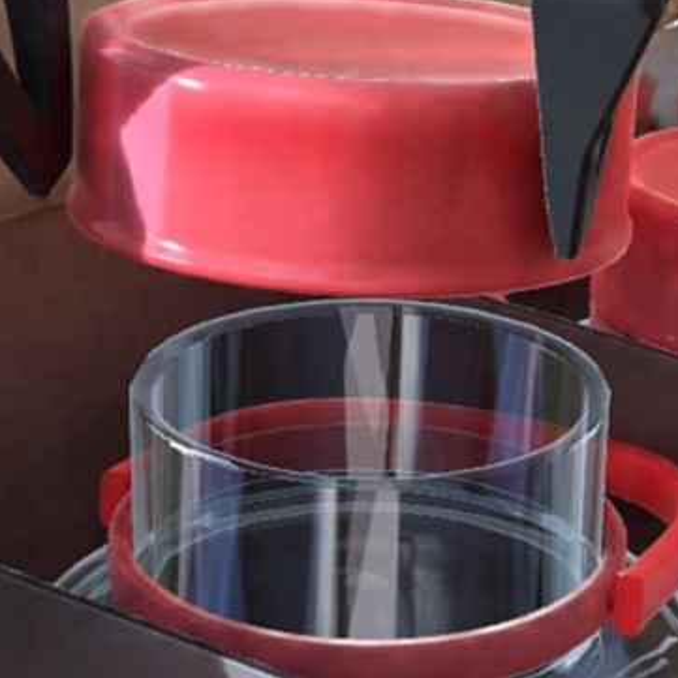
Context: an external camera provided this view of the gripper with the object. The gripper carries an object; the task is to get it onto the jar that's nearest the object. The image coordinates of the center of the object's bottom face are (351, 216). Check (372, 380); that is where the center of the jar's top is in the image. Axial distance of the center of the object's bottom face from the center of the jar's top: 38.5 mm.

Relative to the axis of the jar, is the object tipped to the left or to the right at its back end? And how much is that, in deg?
Right, 2°
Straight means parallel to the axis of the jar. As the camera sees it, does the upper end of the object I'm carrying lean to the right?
Yes
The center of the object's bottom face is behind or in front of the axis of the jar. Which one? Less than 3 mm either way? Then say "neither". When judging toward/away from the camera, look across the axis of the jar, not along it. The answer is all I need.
In front
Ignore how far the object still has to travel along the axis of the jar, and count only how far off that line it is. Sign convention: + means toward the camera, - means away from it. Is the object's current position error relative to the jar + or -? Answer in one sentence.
The error is +.
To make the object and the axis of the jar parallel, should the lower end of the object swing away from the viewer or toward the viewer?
Away
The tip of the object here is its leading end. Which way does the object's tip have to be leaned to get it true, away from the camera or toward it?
Away
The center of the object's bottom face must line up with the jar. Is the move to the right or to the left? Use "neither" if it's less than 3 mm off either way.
Right
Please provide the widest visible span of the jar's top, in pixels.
478 px
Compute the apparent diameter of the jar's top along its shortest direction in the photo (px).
181 px
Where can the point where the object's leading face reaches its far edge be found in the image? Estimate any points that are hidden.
(353, 152)
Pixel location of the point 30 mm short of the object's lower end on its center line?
(359, 64)
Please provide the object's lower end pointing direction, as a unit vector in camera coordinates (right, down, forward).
[-0.07, 0.95, 0.30]
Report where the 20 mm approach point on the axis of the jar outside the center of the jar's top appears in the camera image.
(373, 289)
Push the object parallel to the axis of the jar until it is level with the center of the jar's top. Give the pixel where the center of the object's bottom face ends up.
(349, 397)
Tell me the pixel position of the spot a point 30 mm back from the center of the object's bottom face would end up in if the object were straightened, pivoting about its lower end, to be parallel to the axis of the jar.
(353, 66)
